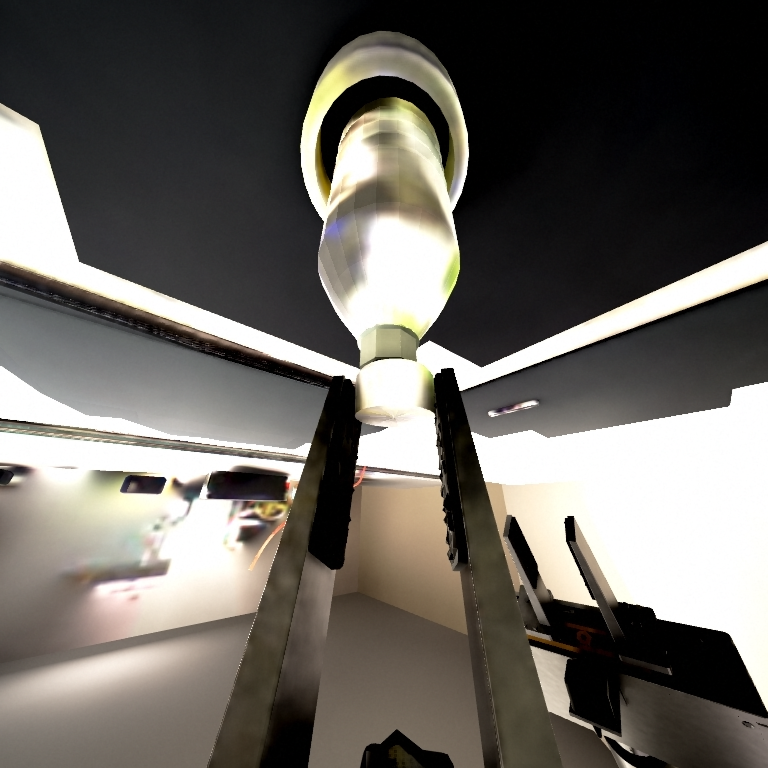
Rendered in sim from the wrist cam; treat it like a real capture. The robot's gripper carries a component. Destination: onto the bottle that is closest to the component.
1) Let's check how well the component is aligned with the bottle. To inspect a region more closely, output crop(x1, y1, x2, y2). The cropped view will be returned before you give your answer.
crop(320, 310, 460, 450)
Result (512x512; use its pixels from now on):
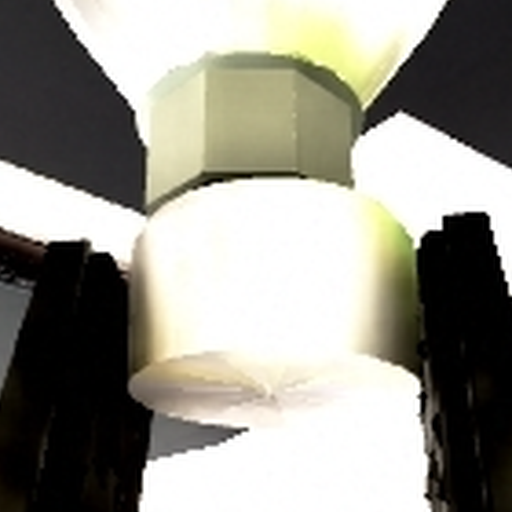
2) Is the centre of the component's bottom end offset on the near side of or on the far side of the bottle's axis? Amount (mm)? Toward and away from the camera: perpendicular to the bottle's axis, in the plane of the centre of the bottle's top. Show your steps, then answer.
Leading end at [273, 239], bottle at [251, 226]
Gap along the axis ≈ 3.4 mm
Pushed straight on, it lands at [272, 210]
Its miss has a component of 16.0 px to the near side
Scale that way ≈ 4.7 px/mm
Offset = 16.0 / 4.7 = 3.4 mm
Answer: near side, 3.4 mm
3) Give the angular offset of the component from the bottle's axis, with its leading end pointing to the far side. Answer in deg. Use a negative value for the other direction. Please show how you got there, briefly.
Leading end at [273, 239]
10 mm back along its center line: [273, 330]
If it were straight, that would be at [274, 328]
The difference has a component of 2.4 px to the far side
At about 3.99 px/mm, that's 2.4 / 3.99 = 0.6 mm
Its rear end leans asin(0.6 / 10) = 3° that way, so its leading end points to the near side
Answer: -3
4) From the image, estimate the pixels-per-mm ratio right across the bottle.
9.3
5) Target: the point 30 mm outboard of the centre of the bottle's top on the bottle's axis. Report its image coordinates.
[250, 506]
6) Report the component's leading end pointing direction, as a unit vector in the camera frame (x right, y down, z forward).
[0.01, -0.92, 0.40]
